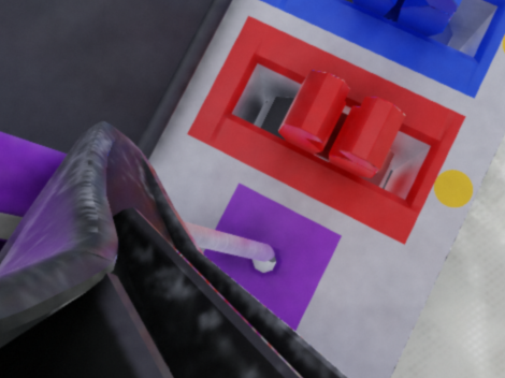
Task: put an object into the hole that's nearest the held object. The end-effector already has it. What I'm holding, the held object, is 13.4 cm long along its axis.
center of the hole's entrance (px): (263, 260)
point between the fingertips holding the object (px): (25, 158)
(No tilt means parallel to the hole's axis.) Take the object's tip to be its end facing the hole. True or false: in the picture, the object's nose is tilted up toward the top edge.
False
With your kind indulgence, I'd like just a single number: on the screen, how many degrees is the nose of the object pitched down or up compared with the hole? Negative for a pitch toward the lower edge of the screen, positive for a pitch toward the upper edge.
-7°
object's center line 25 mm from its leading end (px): (231, 244)
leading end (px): (270, 254)
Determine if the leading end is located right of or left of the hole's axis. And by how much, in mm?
2.2 mm right
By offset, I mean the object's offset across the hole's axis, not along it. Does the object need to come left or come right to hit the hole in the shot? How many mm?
Left, 2.2 mm
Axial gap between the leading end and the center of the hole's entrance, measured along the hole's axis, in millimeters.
Unclear from nearly end-on: roughly 0 to 16 mm. A look from the side would help.
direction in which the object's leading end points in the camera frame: [0.49, 0.28, 0.82]
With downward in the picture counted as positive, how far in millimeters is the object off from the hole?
-2.0 mm
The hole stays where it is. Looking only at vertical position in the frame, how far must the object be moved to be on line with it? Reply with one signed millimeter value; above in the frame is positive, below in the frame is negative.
-2.0 mm
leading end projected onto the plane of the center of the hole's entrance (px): (271, 253)
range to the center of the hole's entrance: 22.9 cm
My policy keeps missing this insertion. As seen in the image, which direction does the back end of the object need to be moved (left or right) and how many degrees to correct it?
Right, 22 degrees
